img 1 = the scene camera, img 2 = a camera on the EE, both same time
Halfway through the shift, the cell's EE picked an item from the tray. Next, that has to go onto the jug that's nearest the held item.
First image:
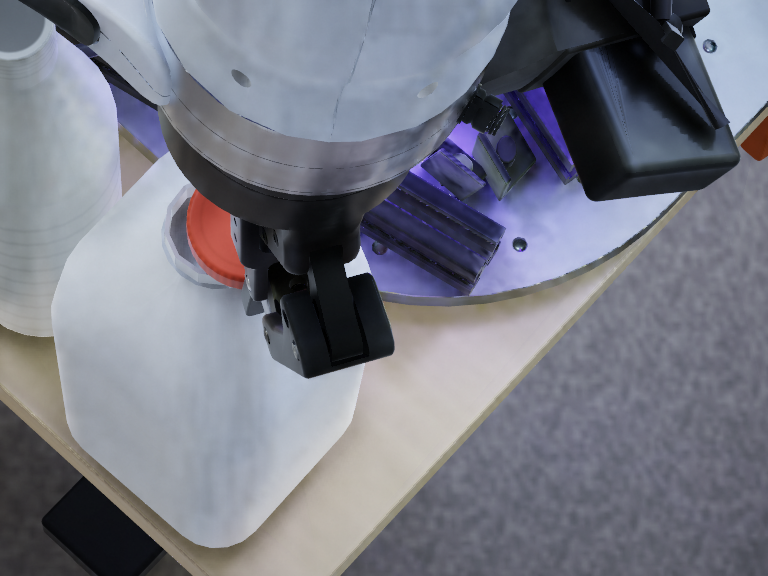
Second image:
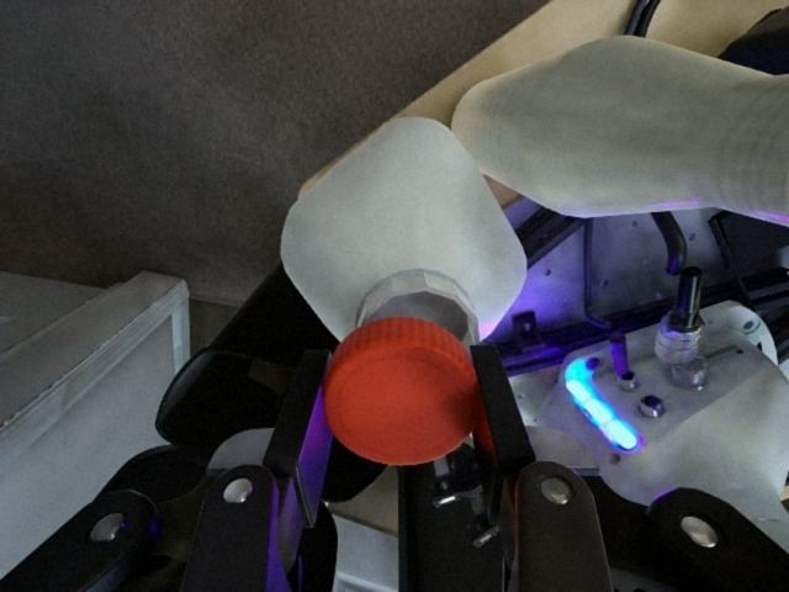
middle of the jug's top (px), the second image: (419, 343)
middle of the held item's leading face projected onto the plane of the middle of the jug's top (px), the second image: (400, 370)
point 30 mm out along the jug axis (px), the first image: (219, 193)
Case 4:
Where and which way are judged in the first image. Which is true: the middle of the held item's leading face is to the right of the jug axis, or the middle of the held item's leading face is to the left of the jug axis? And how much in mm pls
right, 10.1 mm
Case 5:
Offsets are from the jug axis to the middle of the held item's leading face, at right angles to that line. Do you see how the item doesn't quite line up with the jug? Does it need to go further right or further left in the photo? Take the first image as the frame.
It needs to go further left.
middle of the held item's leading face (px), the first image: (249, 230)
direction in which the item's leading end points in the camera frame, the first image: [-0.06, 0.24, 0.97]
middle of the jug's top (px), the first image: (218, 225)
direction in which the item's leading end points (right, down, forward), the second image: [0.03, -0.41, 0.91]
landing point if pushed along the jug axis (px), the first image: (249, 233)
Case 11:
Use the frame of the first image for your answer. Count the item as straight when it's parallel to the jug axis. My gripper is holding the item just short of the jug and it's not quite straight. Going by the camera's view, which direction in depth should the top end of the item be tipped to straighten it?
Away from the camera
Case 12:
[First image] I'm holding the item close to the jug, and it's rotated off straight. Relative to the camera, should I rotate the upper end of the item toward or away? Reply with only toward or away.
away
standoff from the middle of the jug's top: 3.3 mm
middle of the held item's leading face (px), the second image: (401, 377)
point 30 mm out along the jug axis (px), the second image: (431, 424)
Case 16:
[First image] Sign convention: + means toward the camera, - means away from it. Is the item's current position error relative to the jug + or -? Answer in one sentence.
The error is +.
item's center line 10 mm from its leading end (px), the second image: (400, 402)
